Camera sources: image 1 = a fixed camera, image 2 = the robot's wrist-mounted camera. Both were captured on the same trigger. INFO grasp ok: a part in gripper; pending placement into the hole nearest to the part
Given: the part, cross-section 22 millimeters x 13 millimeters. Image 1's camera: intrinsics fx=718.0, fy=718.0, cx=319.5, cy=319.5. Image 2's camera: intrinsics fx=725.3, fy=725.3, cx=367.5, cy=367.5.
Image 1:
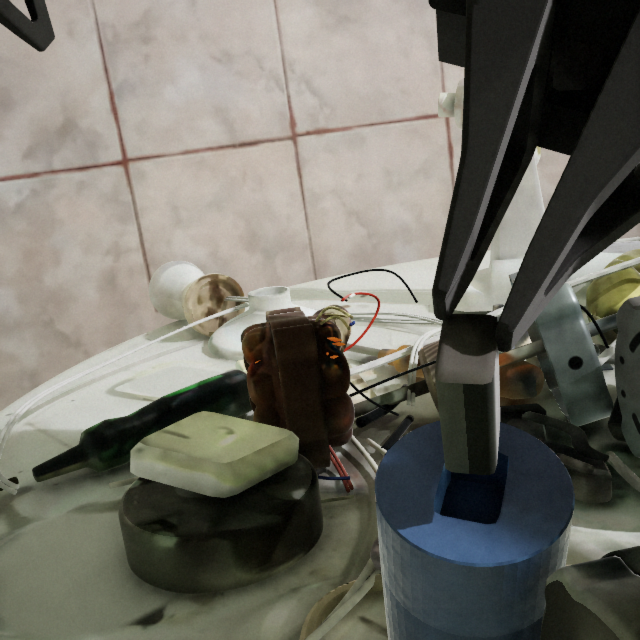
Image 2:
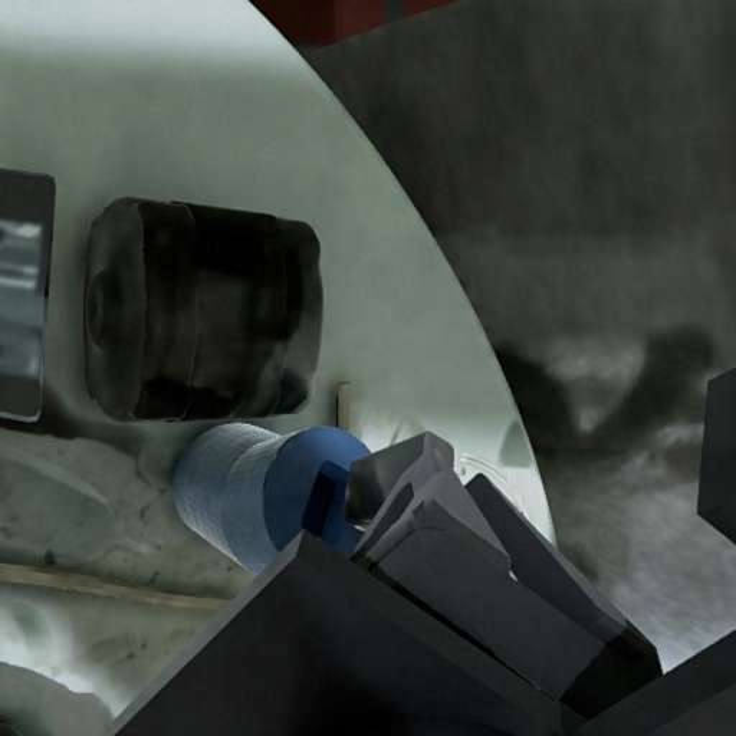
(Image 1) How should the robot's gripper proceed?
Tilt the part's rear end 3° right and 9° farther from the camera, pivoting on its leading end. Roll it 5° clockwise, as seen from its rear end. Then guide it straight in.
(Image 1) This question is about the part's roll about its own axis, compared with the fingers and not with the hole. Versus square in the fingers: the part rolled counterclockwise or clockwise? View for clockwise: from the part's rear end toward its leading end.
Counterclockwise
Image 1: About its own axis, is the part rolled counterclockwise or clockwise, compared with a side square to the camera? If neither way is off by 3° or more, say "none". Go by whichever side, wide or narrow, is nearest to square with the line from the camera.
Clockwise
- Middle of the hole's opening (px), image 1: x=472, y=482
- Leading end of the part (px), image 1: x=473, y=441
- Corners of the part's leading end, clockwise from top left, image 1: x=452, y=407, x=501, y=410, x=496, y=479, x=443, y=474
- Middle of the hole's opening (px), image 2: x=330, y=502
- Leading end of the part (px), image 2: x=358, y=496
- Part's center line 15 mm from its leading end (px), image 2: x=390, y=485
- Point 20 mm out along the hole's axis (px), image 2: x=365, y=496
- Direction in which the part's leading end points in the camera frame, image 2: [-0.67, 0.35, 0.65]
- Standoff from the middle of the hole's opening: 15.9 mm
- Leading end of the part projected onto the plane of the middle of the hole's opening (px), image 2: x=331, y=501
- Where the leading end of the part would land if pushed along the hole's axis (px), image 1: x=471, y=483
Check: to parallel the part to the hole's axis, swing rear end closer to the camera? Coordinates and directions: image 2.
Yes
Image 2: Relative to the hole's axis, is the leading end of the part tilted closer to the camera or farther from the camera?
Closer
